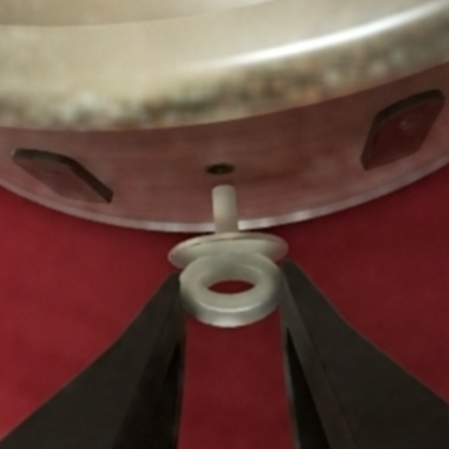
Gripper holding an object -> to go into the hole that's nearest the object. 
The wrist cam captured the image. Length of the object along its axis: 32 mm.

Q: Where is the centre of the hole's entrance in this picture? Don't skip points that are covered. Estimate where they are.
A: (220, 170)
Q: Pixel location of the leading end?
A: (223, 189)
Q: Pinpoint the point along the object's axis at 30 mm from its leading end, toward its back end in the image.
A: (233, 318)
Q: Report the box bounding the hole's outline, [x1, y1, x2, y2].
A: [207, 165, 232, 174]
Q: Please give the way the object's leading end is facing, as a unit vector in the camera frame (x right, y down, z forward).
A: [-0.08, -0.89, 0.45]
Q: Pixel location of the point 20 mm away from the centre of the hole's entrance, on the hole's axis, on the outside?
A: (225, 251)
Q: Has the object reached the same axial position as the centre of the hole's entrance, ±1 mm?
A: no
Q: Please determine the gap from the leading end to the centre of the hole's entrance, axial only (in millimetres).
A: 5.0 mm
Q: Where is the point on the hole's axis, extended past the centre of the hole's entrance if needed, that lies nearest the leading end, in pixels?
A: (221, 189)
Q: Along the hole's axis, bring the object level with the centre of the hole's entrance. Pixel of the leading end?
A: (222, 170)
